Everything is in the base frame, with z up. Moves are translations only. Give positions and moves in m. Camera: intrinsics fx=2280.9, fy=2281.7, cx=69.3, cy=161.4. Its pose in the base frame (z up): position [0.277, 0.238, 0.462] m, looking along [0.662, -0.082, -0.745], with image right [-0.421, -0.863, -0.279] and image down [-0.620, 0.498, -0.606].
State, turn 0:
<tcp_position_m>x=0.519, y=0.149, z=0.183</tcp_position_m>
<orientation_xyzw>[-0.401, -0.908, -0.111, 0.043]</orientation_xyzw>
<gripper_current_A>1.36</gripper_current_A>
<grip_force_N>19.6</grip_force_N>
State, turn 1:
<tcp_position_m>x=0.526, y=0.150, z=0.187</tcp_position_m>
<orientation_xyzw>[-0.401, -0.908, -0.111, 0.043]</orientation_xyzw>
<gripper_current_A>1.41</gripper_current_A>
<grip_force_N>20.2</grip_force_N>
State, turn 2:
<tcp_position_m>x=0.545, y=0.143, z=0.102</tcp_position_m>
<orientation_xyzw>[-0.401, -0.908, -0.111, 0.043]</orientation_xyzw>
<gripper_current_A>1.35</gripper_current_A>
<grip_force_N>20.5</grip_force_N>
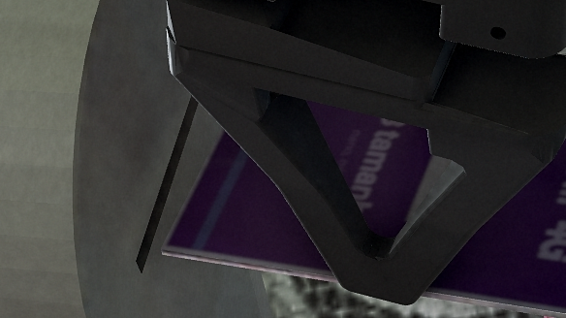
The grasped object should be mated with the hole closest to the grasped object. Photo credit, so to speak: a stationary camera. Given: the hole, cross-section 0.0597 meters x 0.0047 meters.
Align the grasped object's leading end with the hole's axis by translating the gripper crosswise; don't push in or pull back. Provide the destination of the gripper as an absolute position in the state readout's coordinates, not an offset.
x=0.546, y=0.142, z=0.101
